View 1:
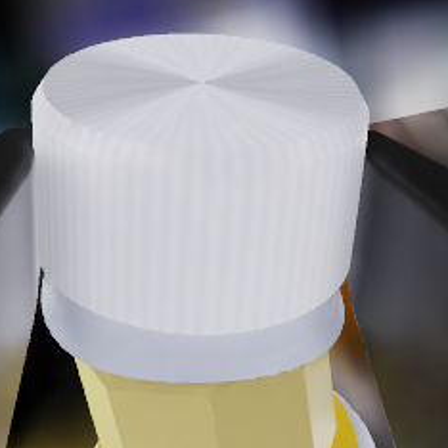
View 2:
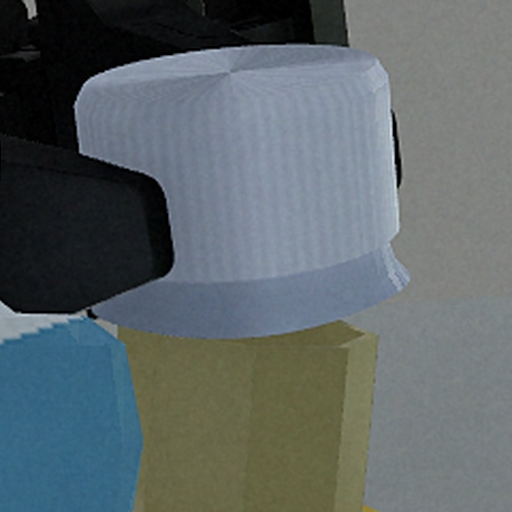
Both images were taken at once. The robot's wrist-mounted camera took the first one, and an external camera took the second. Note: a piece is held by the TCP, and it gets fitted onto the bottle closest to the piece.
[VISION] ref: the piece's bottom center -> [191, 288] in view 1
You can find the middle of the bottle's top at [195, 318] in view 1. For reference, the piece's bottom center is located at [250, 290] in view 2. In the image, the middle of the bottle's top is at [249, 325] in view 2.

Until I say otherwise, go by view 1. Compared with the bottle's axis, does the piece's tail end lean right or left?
Right

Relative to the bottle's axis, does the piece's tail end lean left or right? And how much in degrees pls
Right, 12 deg

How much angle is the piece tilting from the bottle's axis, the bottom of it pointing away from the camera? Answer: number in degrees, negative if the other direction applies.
+2

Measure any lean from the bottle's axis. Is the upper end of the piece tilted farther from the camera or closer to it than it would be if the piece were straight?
closer
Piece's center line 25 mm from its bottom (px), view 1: [201, 94]
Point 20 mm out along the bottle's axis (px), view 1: [164, 173]
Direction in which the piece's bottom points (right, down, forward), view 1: [0.01, 0.93, 0.36]
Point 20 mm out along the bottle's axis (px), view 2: [262, 159]
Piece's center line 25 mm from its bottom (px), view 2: [230, 84]
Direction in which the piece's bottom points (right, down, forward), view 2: [0.09, 0.94, 0.32]
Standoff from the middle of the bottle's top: 0.0043 m
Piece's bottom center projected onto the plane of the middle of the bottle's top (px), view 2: [248, 325]
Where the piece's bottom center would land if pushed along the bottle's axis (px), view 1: [197, 317]
